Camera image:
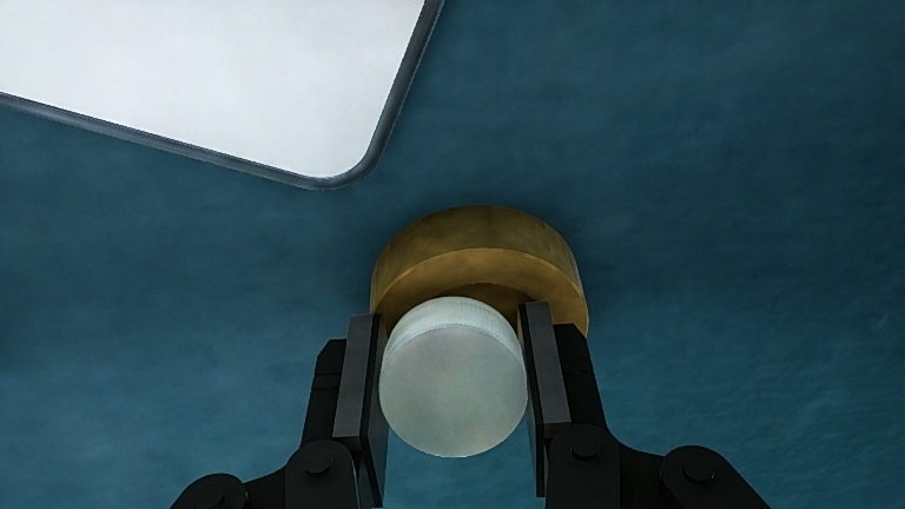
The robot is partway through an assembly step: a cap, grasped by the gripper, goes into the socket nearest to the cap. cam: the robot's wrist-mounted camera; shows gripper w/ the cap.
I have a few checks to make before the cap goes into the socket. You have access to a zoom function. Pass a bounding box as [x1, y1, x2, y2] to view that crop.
[240, 129, 620, 509]
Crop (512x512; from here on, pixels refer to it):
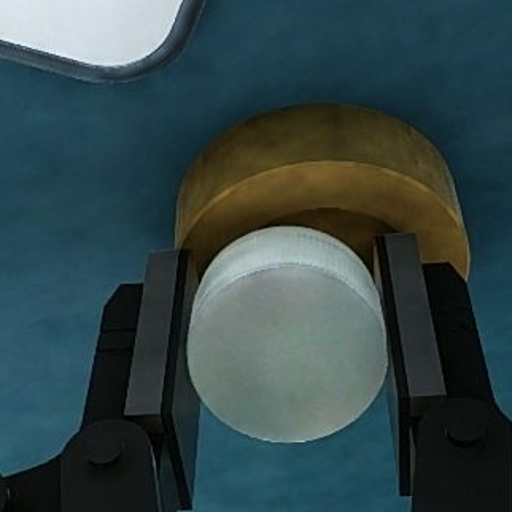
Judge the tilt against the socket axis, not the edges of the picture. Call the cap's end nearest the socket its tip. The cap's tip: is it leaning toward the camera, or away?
away
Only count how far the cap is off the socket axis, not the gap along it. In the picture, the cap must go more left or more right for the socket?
More right
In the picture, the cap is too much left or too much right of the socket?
Too much left
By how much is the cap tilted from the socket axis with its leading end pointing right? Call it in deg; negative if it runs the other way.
1
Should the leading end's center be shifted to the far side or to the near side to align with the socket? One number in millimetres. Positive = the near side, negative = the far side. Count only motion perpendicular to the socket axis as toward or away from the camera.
-1
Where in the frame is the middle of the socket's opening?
(322, 277)
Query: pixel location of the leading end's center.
(287, 309)
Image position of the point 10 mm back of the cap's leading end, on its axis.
(287, 337)
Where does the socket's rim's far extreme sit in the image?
(325, 338)
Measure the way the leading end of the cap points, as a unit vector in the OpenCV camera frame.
[0.00, -0.32, 0.95]
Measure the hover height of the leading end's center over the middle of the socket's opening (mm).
7 mm
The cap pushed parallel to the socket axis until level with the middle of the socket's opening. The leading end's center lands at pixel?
(285, 277)
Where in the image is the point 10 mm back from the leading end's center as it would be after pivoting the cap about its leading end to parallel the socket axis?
(289, 356)
